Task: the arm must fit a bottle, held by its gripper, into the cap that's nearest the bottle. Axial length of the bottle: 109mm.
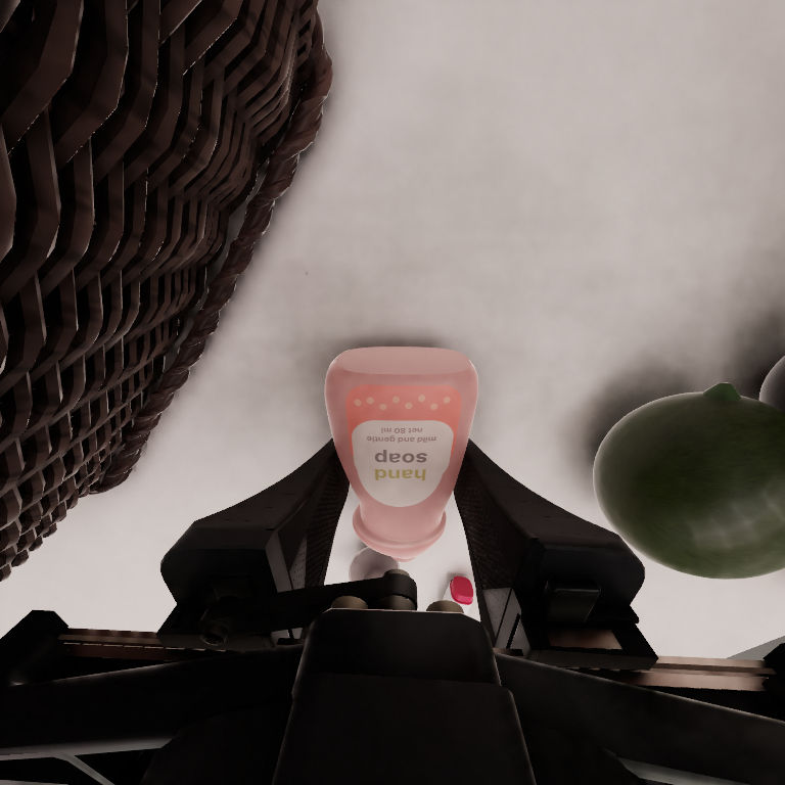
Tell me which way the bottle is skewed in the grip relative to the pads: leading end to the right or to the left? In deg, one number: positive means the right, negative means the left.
-1
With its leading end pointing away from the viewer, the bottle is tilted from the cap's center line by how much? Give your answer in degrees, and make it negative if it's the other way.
10
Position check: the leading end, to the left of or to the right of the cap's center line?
right
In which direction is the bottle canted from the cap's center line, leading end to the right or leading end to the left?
left
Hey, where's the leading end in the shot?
[403, 544]
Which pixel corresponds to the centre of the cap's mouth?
[373, 566]
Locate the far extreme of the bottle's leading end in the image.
[400, 527]
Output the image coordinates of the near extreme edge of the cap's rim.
[375, 589]
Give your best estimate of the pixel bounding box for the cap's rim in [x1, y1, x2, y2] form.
[352, 547, 395, 589]
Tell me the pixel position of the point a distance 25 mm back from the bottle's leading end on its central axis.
[404, 514]
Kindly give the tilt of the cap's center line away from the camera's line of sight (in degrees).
37
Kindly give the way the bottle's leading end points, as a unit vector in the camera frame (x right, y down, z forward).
[-0.01, 0.87, 0.48]
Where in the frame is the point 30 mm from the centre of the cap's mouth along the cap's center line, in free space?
[367, 525]
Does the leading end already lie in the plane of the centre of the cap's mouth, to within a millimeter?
no
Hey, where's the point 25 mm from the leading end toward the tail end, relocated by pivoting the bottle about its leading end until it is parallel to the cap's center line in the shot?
[399, 508]
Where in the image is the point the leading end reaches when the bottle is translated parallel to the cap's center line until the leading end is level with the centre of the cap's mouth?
[404, 559]
